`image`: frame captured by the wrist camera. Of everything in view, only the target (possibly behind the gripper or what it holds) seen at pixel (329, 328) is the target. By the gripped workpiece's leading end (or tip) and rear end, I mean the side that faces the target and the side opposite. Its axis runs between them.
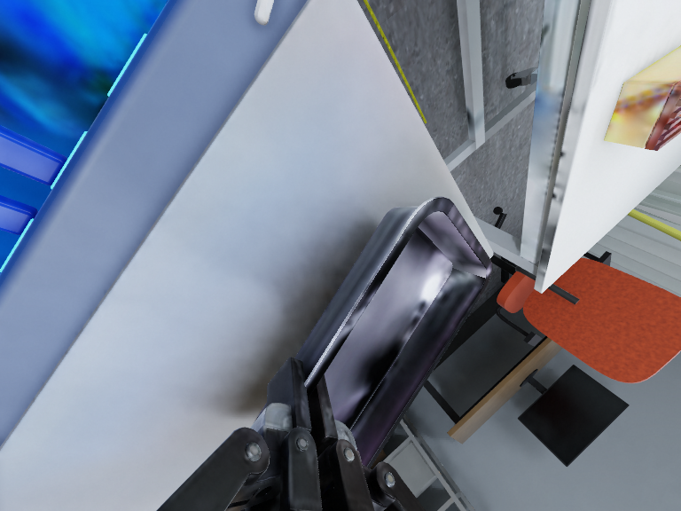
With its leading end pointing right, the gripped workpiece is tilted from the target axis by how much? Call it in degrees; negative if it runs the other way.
-8

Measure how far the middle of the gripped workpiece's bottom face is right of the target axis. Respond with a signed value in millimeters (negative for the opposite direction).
-9.5

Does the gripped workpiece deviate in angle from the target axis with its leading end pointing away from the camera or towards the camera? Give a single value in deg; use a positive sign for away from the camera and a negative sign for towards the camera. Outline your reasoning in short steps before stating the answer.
If it were straight, the gripped workpiece would be seen about 64° from end-on
It's seen about 59° from end-on
Its rear end leans 64 - 59 = 5° towards the camera, so its leading end points away from the camera
Answer: 5

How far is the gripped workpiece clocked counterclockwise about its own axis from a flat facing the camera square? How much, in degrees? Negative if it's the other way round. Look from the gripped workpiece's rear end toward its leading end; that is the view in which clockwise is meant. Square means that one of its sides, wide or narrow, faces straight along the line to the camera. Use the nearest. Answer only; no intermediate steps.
24
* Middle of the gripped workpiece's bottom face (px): [341, 372]
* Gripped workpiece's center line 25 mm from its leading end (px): [365, 401]
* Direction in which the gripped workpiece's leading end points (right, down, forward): [-0.58, -0.38, 0.72]
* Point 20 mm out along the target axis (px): [342, 348]

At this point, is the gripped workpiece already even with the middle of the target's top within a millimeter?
No
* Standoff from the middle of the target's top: 33.1 mm
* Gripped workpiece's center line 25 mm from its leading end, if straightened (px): [362, 406]
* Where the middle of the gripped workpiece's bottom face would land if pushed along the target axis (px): [319, 336]
